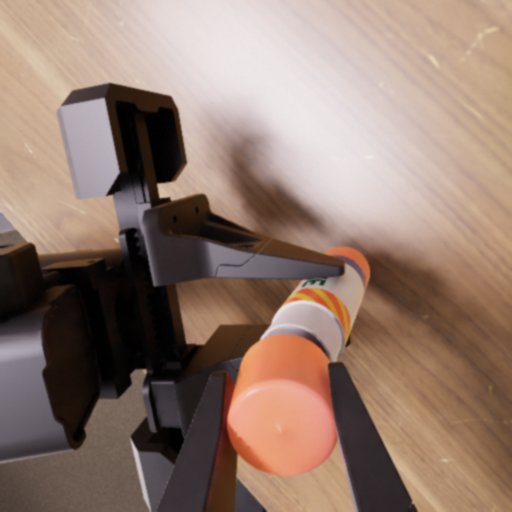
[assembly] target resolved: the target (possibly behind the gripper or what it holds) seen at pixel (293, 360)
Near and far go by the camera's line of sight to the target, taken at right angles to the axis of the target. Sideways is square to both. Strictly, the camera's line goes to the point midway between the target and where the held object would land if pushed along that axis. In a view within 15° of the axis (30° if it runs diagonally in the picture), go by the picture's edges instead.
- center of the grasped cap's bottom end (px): [285, 376]
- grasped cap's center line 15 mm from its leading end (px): [283, 407]
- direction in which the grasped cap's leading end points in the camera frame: [0.10, -0.26, 0.96]
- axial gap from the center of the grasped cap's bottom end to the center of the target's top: 9.7 mm
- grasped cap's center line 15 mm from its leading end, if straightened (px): [269, 405]
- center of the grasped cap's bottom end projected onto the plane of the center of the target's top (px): [294, 360]
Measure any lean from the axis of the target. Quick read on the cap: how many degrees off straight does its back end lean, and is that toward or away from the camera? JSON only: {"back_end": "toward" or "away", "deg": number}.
{"back_end": "toward", "deg": 7}
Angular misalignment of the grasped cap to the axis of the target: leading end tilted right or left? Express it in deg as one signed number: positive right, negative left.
-13
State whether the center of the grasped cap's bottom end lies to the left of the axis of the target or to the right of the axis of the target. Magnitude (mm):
right, 0.4 mm
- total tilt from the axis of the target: 14°
